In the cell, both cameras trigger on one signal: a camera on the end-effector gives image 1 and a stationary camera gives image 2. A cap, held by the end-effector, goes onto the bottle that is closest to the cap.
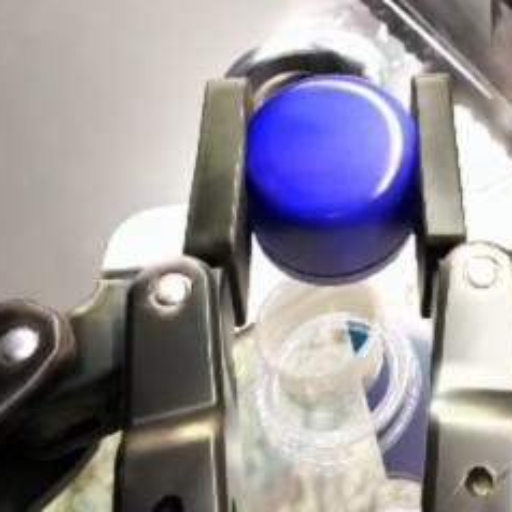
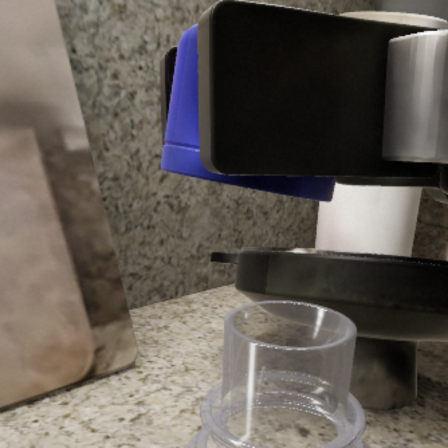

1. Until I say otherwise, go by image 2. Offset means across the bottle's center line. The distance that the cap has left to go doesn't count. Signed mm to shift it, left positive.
-9.6 mm
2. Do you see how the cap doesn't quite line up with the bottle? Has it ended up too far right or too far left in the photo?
It's ended up too far left.
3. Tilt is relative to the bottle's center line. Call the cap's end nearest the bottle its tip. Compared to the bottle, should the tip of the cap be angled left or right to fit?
Right.
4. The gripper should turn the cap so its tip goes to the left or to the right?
So the tip goes to the right.
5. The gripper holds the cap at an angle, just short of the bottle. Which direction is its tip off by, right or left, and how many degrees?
Left, 6.6 degrees
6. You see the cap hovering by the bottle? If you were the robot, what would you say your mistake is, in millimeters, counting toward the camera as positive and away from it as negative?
-4.0 mm
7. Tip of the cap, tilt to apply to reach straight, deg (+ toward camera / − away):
-8.1°
